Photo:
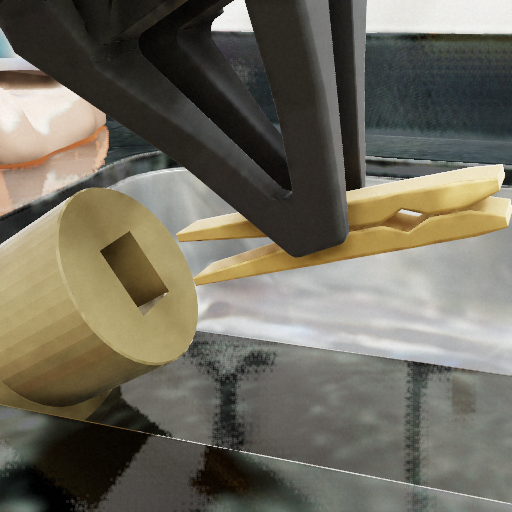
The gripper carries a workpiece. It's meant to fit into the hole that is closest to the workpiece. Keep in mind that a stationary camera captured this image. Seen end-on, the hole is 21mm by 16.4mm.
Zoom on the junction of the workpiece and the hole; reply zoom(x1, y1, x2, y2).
zoom(60, 100, 370, 410)
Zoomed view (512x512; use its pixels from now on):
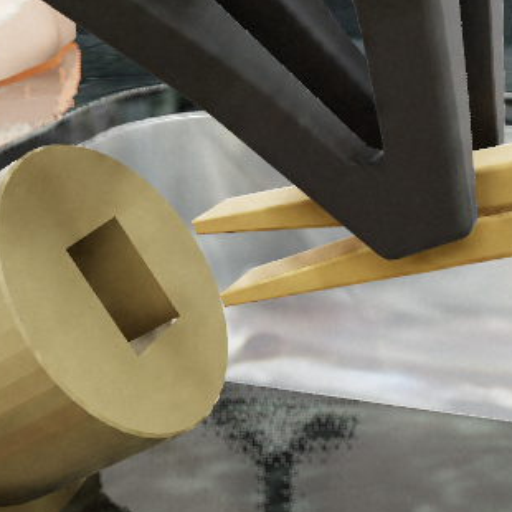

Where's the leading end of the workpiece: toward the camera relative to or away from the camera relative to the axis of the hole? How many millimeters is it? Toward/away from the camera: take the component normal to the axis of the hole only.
Away, 2.4 mm

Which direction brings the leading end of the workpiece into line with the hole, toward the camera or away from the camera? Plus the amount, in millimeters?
Toward, 2.4 mm

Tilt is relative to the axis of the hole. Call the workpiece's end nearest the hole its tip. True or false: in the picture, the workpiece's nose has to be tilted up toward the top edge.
False

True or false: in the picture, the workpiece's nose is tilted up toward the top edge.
True

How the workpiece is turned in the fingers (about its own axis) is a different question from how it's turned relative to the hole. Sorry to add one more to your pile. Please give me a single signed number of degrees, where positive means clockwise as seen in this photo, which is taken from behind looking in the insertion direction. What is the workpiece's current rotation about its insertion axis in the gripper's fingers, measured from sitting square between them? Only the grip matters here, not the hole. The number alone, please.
3

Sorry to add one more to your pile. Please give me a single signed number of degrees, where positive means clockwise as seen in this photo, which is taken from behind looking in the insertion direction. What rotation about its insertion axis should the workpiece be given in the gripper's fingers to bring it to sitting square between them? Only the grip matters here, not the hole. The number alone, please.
-3

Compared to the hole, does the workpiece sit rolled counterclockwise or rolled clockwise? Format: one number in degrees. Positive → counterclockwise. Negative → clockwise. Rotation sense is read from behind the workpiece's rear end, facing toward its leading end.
-1

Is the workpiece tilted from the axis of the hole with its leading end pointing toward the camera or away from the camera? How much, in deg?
Away, 9°

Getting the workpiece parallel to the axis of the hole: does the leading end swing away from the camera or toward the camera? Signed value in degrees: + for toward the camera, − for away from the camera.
9

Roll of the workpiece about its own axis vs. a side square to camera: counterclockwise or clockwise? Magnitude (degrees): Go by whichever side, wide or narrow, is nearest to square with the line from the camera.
Counterclockwise, 16°
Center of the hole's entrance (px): (125, 284)
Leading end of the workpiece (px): (225, 252)
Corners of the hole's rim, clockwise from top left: (65, 248), (115, 216), (180, 315), (137, 357)
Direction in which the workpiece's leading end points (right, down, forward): [-0.83, 0.14, 0.54]
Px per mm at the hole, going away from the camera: 3.6
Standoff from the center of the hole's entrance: 18.6 mm
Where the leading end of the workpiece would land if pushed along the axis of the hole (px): (143, 297)
